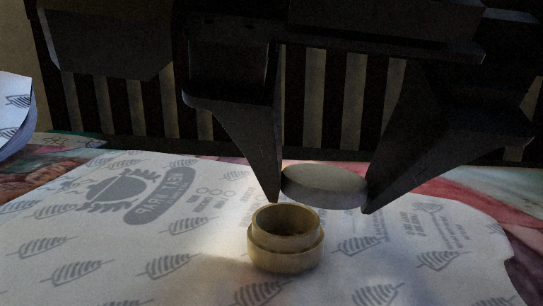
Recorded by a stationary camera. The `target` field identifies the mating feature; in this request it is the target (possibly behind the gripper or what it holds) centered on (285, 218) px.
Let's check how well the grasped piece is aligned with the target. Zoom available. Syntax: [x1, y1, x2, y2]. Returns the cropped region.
[220, 60, 460, 300]
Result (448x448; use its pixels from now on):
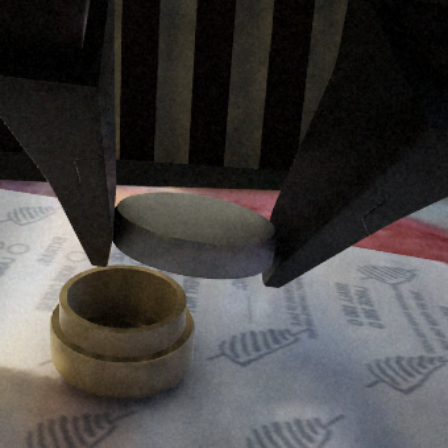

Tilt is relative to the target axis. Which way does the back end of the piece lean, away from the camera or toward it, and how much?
Away from the camera, 8 degrees.

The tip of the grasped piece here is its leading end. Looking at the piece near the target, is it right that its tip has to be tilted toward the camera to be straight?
No

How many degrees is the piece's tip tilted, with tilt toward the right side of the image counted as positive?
-6°

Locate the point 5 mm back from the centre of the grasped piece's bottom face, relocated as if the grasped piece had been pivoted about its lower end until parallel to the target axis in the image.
(191, 229)

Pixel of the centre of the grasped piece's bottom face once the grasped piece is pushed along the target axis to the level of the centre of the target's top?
(186, 313)

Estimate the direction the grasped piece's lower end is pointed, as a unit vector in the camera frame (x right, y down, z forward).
[-0.11, 0.96, 0.25]

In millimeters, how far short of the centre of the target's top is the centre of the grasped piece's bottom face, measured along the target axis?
18.9 mm

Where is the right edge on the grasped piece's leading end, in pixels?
(271, 258)

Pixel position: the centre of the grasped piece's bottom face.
(190, 247)

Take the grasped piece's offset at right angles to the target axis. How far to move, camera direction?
6.6 mm away from the camera.

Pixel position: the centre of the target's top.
(122, 296)

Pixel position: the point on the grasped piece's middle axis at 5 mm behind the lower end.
(193, 228)
